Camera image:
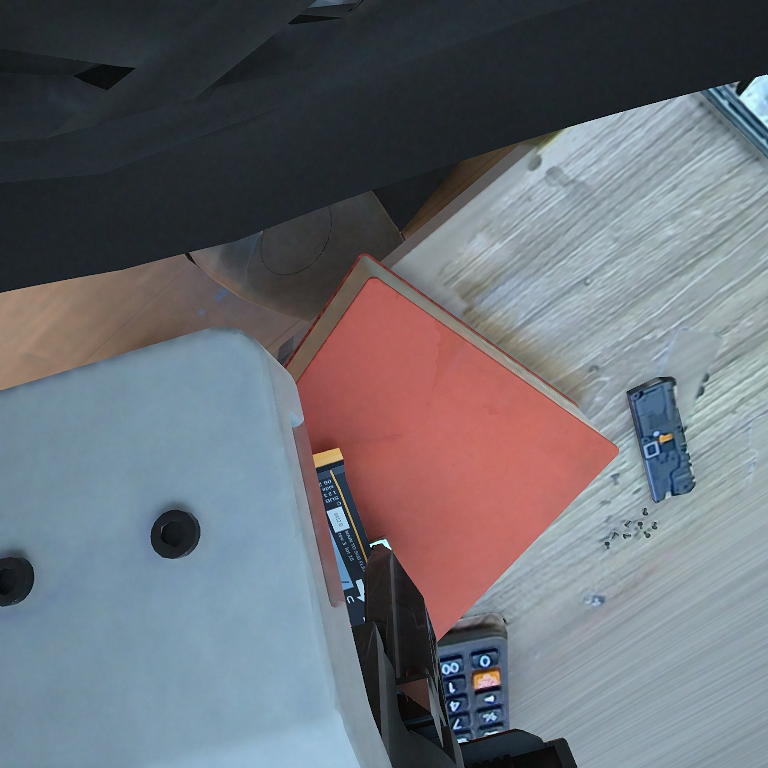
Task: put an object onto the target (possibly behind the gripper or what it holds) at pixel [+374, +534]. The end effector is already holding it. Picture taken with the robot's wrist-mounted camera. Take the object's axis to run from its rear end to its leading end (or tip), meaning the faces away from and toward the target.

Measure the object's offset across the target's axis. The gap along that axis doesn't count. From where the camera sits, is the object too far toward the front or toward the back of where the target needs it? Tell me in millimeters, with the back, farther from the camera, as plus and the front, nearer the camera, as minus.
-0.9 mm
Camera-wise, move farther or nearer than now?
Farther
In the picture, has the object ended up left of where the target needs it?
Yes
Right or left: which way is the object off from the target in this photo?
It's off to the left.
